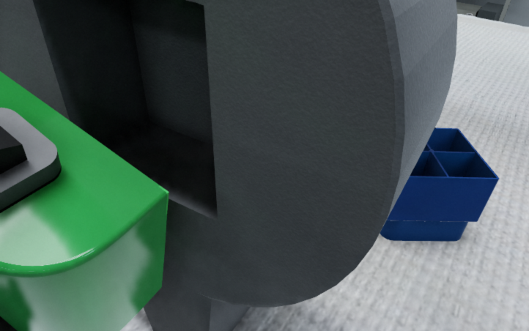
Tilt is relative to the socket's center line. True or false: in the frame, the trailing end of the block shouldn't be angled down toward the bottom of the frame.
True

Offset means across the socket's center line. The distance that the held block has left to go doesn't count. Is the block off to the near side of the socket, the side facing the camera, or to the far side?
far

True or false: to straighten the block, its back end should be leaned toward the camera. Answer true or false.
true

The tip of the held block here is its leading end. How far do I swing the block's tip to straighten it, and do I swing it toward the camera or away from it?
4°, away from the camera

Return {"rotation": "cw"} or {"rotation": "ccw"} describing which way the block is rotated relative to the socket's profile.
{"rotation": "cw"}

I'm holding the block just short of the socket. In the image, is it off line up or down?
down

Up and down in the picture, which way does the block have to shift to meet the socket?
Up
